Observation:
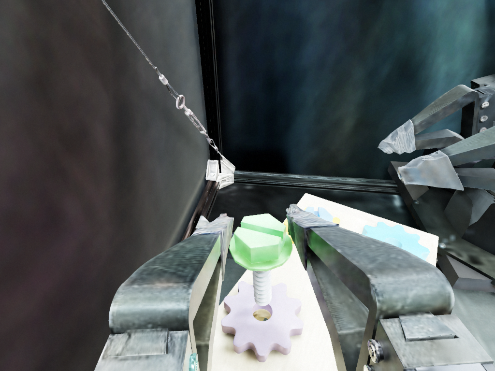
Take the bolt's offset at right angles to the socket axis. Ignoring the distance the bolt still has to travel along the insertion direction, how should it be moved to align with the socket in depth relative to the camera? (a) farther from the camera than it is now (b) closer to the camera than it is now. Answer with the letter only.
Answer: b
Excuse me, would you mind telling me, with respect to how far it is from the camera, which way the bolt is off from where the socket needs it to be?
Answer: Too far from the camera
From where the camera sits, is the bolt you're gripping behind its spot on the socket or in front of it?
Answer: Behind
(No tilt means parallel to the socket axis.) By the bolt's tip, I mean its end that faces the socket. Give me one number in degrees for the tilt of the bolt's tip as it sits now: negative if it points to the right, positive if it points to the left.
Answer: -2°
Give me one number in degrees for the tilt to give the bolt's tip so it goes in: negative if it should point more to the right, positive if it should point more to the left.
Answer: +2°
